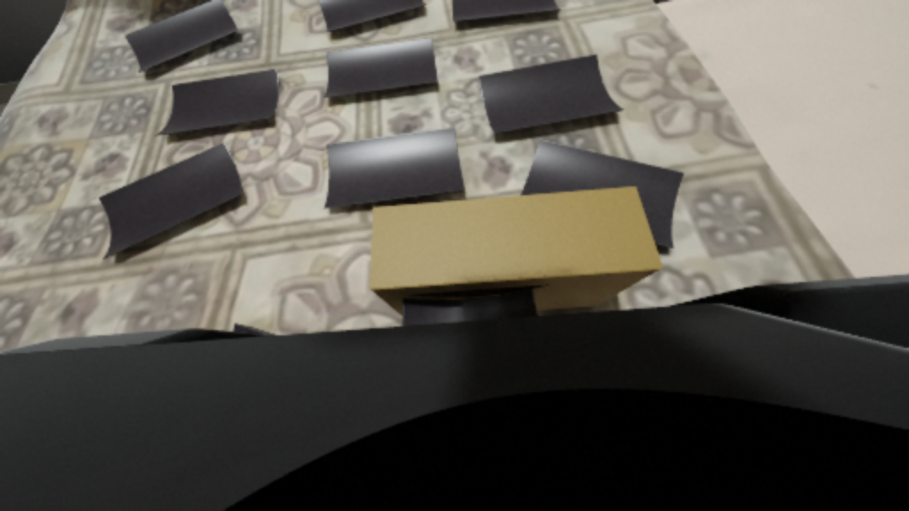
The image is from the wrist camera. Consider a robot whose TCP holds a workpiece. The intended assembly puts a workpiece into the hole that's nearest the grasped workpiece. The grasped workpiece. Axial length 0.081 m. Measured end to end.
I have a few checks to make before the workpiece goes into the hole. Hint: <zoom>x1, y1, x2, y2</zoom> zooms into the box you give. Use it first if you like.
<zoom>360, 160, 660, 460</zoom>
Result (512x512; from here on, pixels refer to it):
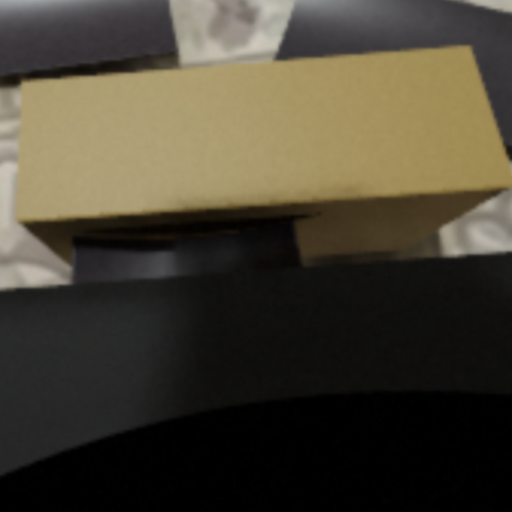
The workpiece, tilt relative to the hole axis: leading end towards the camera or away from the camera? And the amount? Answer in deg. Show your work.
If it were straight, the workpiece would be seen about 76° from end-on
It's seen about 68° from end-on
Its back end leans 76 - 68 = 8° towards the camera, so its leading end points away from the camera
So: Away, 8°
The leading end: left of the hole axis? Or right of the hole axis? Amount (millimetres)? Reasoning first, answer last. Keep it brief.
Leading end at (182, 233), hole at (199, 227)
Gap along the axis ≈ 1.0 mm
Pushed straight in, it lands at (182, 229)
Its miss has a component of 16.5 px left
Scale that way ≈ 4.47 px/mm
Offset = 16.5 / 4.47 = 3.7 mm
So: Left, 3.7 mm
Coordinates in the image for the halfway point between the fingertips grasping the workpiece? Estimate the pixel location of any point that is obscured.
(190, 346)
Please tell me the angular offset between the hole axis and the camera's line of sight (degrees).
75°
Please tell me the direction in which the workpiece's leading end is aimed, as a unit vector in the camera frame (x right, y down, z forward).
[-0.05, -0.86, 0.50]
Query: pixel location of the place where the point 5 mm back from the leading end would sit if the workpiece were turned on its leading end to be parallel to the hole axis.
(184, 255)
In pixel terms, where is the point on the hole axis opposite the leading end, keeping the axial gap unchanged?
(199, 232)
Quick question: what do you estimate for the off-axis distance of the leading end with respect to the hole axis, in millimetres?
3.7 mm
